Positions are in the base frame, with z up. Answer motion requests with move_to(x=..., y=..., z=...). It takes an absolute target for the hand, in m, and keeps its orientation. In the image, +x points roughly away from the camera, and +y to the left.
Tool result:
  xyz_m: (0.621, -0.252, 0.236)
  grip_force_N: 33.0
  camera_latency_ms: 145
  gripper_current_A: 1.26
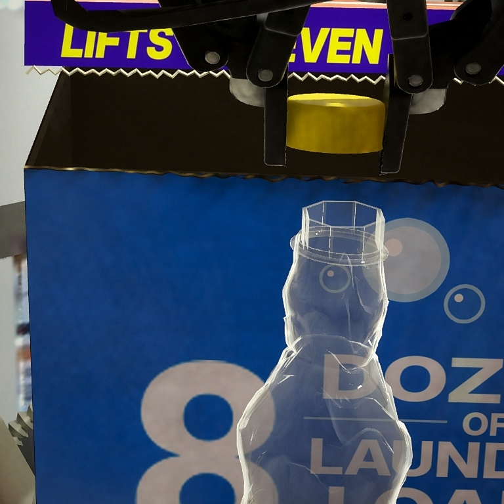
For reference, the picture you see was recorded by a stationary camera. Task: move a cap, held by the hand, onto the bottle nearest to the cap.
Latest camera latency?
145 ms
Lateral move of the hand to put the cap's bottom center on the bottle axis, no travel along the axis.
move_to(x=0.633, y=-0.257, z=0.236)
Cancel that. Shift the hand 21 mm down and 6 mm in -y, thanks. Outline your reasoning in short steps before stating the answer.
Now at (0.621, -0.252, 0.236)
Move by (0.000, -0.006, -0.021)
x: 0.621 + 0.000 = 0.621
y: -0.252 - 0.006 = -0.258
z: 0.236 - 0.021 = 0.215
Answer: move_to(x=0.621, y=-0.258, z=0.215)
